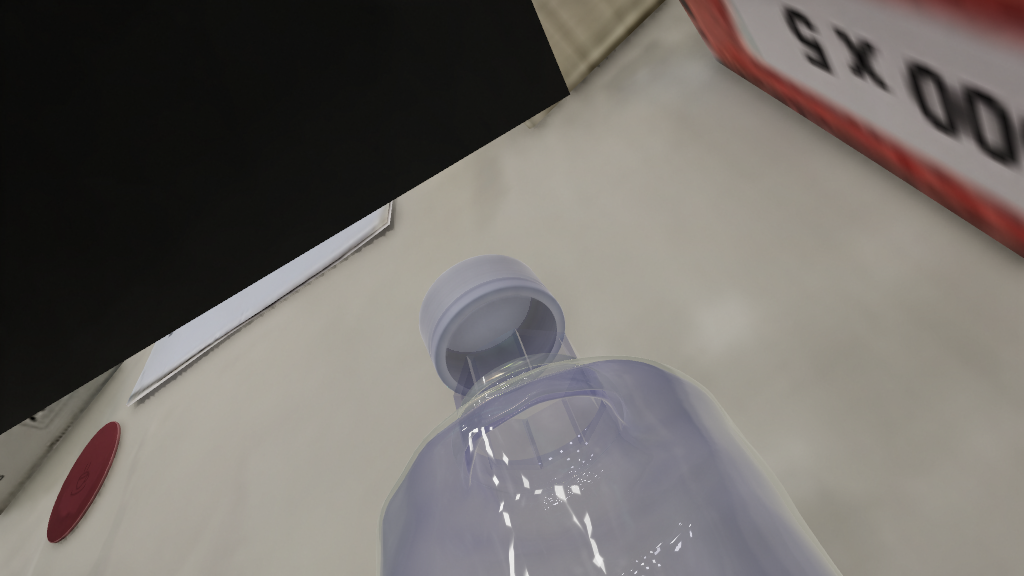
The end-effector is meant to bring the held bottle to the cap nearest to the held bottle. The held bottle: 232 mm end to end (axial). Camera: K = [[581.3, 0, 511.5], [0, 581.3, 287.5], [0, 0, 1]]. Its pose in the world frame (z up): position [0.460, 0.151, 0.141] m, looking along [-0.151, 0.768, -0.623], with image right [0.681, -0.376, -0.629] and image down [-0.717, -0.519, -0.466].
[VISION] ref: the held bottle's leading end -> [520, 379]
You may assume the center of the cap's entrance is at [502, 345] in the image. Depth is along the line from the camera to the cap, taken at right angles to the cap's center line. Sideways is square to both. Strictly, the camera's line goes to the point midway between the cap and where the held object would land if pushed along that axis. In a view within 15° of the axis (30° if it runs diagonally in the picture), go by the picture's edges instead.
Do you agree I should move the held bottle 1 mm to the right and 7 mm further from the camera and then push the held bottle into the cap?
No. Tilt the held bottle's tail end 9 degrees to the right, pivoting on its leading end. Then make that move, and slide it straight in.
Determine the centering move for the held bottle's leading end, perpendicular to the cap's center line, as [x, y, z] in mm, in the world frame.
[-1.9, 0.0, -7.0]
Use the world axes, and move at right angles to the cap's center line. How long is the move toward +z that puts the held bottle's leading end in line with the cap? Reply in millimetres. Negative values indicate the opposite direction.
-7
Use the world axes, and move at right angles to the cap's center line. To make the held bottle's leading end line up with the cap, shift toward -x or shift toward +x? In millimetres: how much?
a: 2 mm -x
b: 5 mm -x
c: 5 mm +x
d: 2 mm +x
a
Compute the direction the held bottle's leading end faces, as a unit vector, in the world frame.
[0.13, 0.99, -0.07]
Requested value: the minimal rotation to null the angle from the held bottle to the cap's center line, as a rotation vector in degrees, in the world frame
[4, 0, 8]
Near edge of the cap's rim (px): [478, 305]
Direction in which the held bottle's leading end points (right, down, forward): [-0.24, -0.58, 0.78]
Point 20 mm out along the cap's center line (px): [540, 407]
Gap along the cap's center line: 18 mm
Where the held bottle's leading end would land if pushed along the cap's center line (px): [487, 325]
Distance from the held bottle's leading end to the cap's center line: 7 mm
